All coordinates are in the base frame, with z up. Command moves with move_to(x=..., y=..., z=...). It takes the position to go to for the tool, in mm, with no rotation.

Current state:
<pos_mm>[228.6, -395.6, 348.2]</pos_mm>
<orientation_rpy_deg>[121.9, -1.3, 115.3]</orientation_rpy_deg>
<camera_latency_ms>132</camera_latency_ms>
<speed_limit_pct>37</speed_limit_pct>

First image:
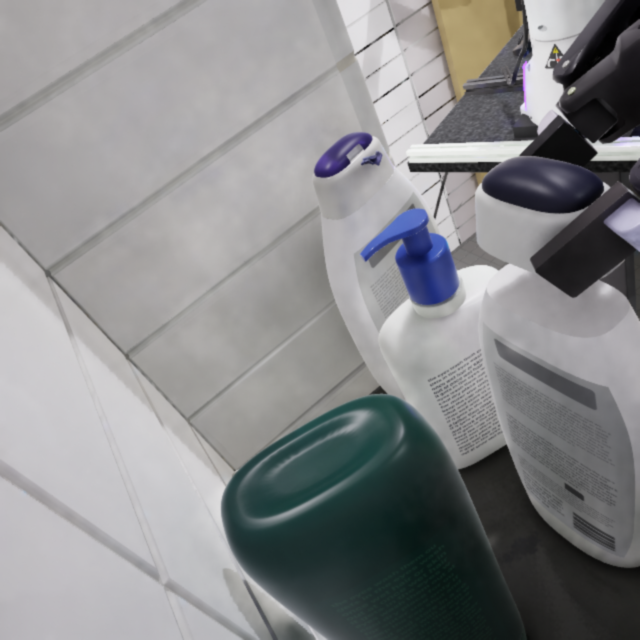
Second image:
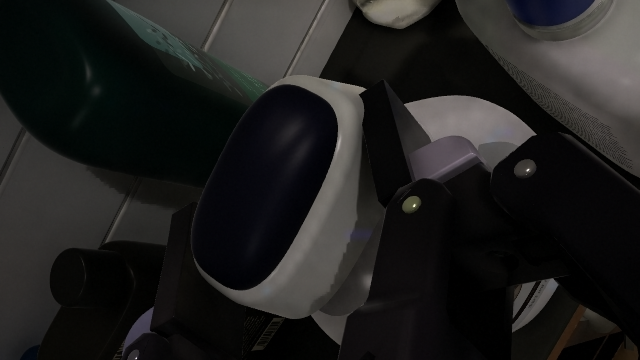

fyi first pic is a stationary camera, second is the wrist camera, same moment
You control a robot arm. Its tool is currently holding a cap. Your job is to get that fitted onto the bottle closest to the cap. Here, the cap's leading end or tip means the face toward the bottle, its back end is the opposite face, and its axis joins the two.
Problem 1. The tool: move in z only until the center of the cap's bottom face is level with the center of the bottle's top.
move_to(x=228.6, y=-395.6, z=321.8)
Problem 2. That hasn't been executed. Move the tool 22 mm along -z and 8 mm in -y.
move_to(x=228.6, y=-403.6, z=326.2)
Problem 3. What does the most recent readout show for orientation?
[121.9, -1.3, 115.3]
